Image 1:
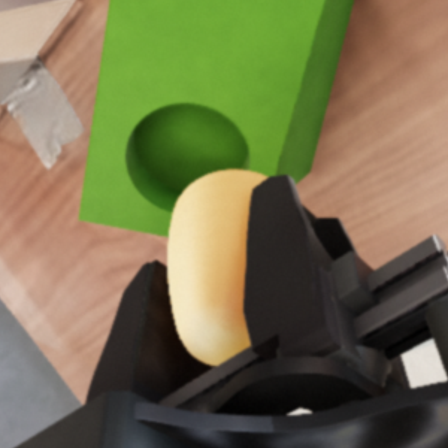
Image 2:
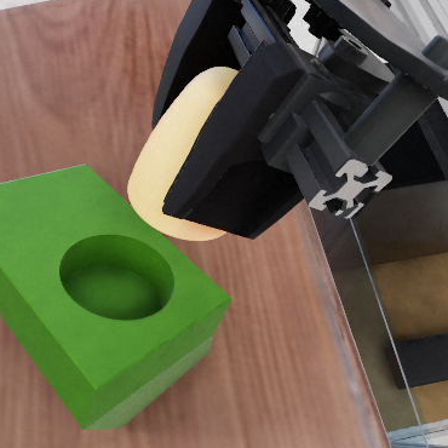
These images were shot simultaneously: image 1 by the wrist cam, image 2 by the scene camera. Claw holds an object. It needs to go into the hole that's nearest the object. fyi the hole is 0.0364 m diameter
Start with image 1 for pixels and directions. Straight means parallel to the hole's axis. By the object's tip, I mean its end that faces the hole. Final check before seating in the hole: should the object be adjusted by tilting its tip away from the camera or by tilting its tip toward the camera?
It should be adjusted by tilting its tip 4° away from the camera.
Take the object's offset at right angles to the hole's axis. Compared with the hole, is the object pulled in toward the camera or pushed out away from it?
Pushed out
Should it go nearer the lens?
Yes
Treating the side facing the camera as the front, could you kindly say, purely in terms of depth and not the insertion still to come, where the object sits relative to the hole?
Behind it
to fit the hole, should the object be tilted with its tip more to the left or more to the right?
left
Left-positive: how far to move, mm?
15.6 mm
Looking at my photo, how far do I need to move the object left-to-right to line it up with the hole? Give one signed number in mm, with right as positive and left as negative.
-15.6 mm
